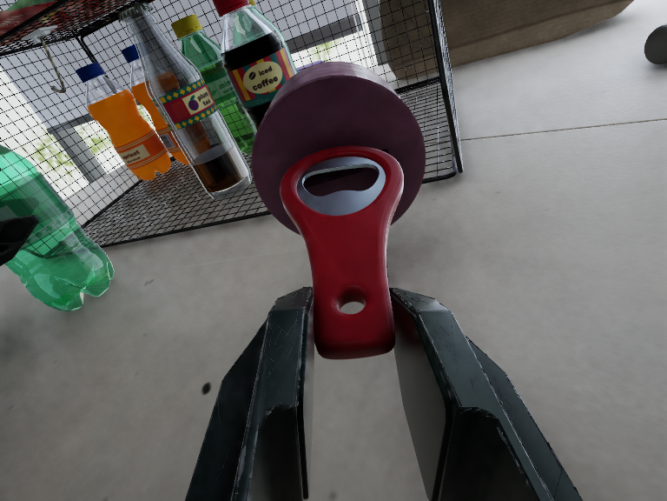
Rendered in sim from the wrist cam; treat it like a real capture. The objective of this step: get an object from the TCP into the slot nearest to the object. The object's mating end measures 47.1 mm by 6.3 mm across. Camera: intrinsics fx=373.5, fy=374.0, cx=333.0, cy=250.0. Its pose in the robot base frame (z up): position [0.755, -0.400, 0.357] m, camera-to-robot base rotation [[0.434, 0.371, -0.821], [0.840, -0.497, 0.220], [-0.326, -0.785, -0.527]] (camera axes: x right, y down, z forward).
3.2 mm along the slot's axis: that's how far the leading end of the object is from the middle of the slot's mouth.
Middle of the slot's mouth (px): [339, 170]
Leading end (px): [338, 150]
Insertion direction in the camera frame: [-0.03, -0.55, 0.83]
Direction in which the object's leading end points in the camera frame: [-0.04, -0.69, 0.72]
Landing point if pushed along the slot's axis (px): [337, 148]

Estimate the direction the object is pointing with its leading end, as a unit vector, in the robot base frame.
[-0.86, 0.47, 0.18]

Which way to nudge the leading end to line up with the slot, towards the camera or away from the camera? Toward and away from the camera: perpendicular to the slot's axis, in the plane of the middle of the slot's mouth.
Away

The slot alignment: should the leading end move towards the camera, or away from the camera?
Away

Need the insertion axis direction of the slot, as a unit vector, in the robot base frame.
[-0.90, 0.43, 0.00]

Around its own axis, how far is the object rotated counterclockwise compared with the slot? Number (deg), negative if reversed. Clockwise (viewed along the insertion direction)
-8

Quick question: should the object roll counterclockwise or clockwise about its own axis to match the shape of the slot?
Counterclockwise

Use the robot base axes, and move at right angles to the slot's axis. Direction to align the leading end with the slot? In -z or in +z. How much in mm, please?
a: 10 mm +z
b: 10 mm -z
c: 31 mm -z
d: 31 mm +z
b

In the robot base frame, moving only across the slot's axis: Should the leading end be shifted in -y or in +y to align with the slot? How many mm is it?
2 mm -y

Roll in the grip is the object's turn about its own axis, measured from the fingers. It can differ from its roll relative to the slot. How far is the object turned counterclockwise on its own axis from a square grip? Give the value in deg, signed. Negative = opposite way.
8

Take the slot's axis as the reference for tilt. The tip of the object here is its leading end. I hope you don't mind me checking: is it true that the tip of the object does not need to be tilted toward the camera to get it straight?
Yes
